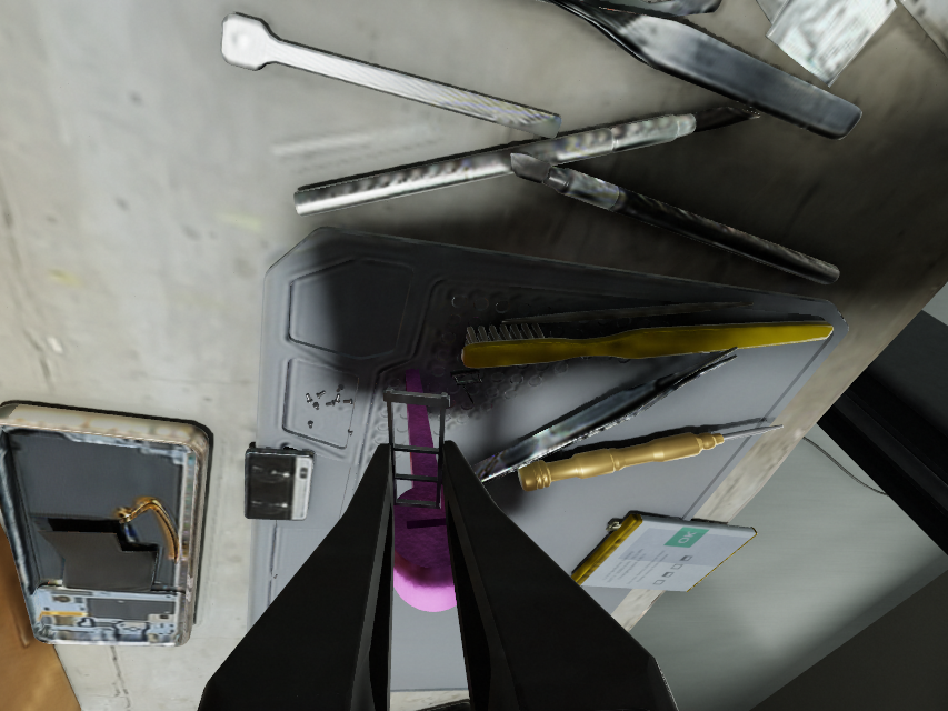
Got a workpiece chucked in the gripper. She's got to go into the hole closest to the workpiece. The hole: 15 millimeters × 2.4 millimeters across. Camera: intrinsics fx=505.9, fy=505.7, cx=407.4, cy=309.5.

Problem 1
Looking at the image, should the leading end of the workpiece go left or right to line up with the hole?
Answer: Right
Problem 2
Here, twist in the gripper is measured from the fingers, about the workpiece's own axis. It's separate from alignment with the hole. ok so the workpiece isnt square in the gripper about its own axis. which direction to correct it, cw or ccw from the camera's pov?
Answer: ccw
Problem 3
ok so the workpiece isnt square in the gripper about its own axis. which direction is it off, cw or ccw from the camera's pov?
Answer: cw
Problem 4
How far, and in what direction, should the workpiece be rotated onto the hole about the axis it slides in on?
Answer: 14 degrees counterclockwise
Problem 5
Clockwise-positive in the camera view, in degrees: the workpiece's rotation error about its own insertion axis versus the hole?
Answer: 14°
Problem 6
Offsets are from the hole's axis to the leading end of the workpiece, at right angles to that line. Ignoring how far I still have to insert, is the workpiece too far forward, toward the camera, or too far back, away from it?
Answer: It's too far back.
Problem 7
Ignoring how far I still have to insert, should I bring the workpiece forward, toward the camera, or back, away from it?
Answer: I should bring it forward.
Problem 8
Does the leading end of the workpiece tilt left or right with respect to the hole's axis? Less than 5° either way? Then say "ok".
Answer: ok
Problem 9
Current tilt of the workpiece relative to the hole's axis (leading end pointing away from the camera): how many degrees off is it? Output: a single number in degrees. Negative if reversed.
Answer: -5
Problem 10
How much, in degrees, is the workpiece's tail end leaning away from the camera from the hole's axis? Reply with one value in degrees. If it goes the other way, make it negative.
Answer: 5
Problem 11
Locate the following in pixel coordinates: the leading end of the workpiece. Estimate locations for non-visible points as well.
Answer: (416, 506)
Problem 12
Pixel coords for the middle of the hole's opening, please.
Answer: (432, 522)
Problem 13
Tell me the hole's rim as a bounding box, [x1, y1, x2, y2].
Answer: [406, 516, 459, 529]
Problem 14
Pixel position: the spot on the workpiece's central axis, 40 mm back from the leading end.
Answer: (415, 398)
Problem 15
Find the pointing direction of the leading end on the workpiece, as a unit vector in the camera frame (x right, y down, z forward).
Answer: [0.01, 0.87, 0.50]
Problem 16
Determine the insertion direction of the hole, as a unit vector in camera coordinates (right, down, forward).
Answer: [0.02, 0.82, 0.57]
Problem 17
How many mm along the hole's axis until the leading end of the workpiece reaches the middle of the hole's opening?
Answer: 2.6 mm
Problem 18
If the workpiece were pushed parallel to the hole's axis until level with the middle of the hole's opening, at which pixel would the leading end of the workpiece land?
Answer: (416, 512)
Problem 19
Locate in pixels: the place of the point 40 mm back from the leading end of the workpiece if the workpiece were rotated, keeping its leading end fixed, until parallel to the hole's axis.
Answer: (414, 408)
